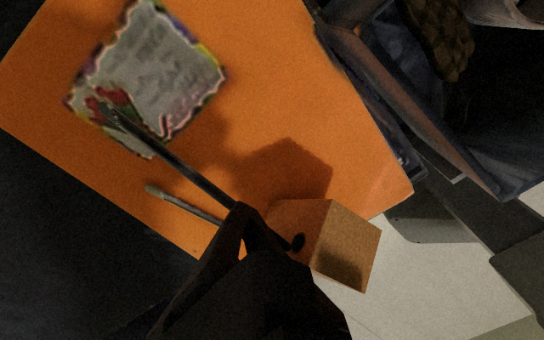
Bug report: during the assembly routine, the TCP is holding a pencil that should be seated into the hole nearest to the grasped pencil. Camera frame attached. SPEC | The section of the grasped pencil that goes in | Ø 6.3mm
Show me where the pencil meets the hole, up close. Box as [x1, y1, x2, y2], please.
[250, 170, 350, 270]
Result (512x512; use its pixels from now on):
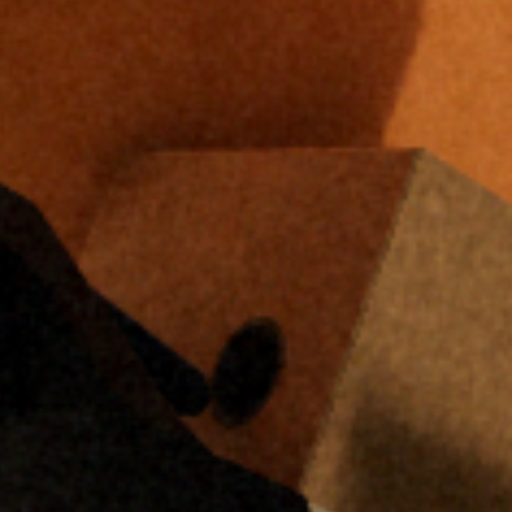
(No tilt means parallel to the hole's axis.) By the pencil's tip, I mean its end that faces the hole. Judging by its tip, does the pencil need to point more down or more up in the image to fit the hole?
up
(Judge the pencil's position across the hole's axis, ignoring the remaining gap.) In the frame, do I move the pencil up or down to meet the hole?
up
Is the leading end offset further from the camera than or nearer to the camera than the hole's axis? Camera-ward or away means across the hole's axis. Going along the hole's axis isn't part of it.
Further
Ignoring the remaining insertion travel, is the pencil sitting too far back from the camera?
Yes.
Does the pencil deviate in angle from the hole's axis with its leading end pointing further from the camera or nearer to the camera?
Nearer
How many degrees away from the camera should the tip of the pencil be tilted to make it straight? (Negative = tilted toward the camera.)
11°
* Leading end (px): (202, 404)
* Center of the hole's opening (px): (246, 371)
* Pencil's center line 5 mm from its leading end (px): (170, 379)
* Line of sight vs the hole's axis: 56°
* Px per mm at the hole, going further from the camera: 4.8
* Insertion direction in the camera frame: [0.79, 0.49, 0.37]
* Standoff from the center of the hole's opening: 2.4 mm
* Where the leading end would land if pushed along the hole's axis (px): (217, 411)
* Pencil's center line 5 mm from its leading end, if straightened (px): (170, 388)
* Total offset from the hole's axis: 6.1 mm
